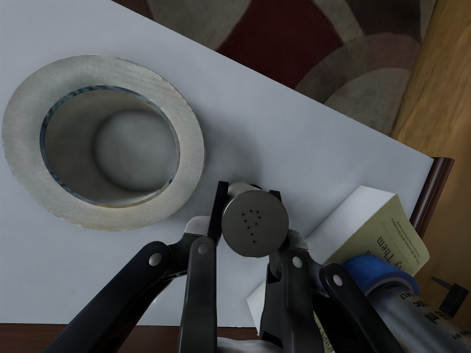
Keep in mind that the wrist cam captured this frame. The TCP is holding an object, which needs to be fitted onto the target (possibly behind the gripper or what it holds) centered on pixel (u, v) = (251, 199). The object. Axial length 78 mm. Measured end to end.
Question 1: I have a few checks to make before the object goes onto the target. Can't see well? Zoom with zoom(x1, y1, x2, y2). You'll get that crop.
zoom(180, 150, 330, 300)
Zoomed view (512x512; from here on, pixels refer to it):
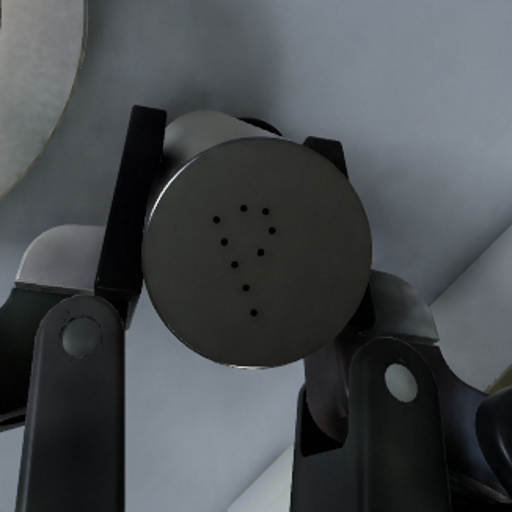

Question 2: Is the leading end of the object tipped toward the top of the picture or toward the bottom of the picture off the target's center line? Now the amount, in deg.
7° down

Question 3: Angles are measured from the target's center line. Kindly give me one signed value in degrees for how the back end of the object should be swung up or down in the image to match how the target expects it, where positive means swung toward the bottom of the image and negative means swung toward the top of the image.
+7°

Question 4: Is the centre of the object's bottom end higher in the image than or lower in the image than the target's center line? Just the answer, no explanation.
higher

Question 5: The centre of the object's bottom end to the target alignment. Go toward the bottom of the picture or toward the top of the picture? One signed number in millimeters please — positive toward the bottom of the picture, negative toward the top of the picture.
5
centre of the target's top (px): [244, 167]
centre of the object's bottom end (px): [205, 162]
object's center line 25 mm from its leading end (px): [214, 178]
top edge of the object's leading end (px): [204, 110]
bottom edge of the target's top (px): [243, 215]
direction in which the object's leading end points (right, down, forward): [-0.06, -0.01, 1.00]
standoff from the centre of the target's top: 8 mm
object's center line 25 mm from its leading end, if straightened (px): [228, 190]
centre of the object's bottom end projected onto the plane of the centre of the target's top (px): [199, 155]
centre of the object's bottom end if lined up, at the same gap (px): [253, 175]
